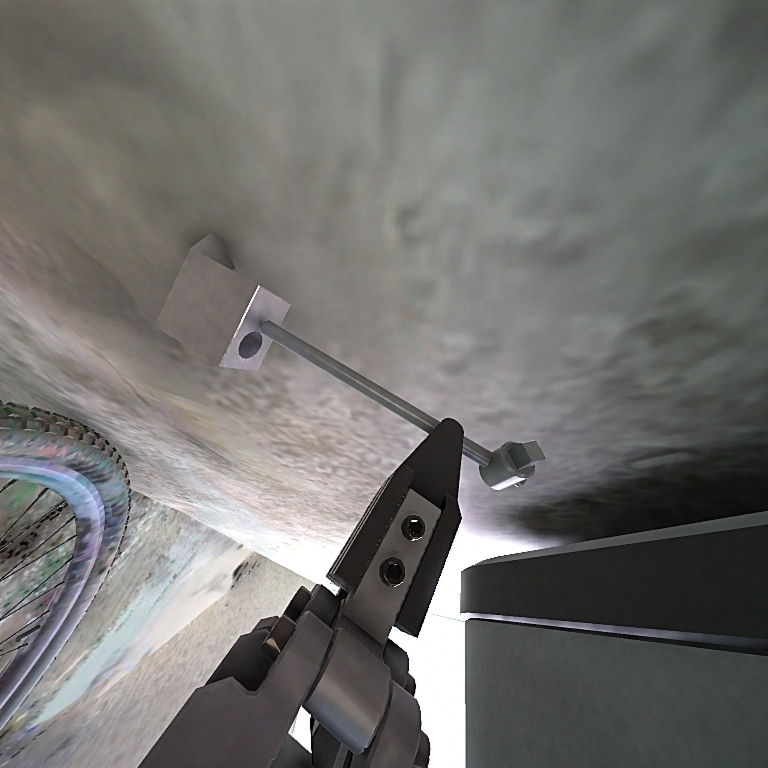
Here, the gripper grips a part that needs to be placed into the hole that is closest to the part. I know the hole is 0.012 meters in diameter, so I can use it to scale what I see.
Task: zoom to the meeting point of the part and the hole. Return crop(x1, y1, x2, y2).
crop(230, 270, 340, 380)
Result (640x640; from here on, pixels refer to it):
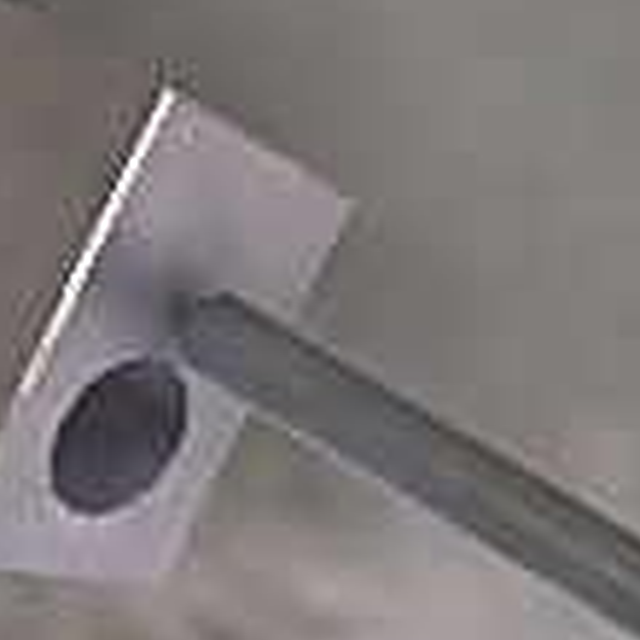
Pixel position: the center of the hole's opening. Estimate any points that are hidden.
(122, 437)
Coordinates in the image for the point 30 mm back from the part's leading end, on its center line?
(564, 542)
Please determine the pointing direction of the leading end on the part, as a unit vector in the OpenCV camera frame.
[-0.85, -0.50, 0.12]
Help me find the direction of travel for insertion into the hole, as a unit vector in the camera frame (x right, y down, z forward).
[-0.86, -0.48, 0.19]
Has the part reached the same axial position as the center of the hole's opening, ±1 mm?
yes
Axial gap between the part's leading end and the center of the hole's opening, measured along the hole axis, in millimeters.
0.4 mm
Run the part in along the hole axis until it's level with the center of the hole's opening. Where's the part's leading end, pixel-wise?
(192, 321)
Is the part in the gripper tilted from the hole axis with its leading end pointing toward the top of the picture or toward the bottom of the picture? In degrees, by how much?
up, 0.8 deg
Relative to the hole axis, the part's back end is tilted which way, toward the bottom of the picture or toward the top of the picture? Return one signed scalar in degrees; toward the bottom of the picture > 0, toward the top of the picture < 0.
0.8
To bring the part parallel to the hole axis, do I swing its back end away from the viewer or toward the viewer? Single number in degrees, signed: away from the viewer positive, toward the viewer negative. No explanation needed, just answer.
-4.0
